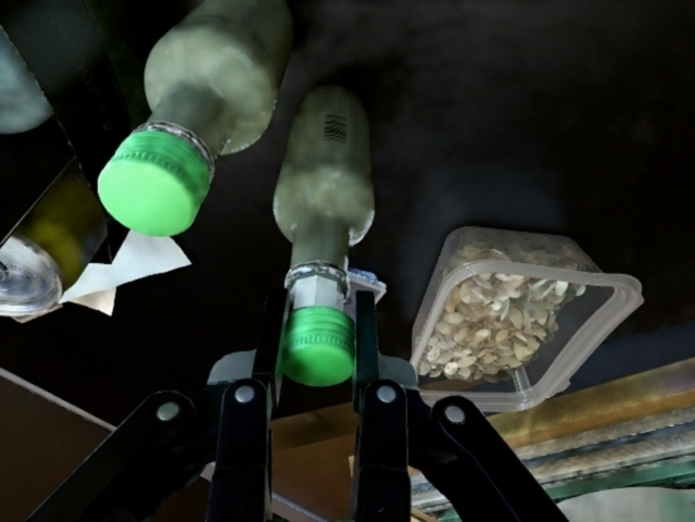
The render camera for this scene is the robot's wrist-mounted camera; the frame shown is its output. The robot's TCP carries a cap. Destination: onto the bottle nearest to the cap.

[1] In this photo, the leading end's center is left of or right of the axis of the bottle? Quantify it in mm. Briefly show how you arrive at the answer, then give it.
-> Leading end at (320, 326), bottle at (314, 323)
Gap along the axis ≈ 1.1 mm
Pushed straight on, it lands at (320, 324)
Its miss has a component of 6.8 px right
Scale that way ≈ 2.8 px/mm
Offset = 6.8 / 2.8 = 2.4 mm
So: 2.4 mm right
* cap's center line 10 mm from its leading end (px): (319, 350)
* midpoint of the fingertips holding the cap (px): (321, 309)
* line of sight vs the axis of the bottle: 52°
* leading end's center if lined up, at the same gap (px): (313, 325)
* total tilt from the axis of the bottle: 1°
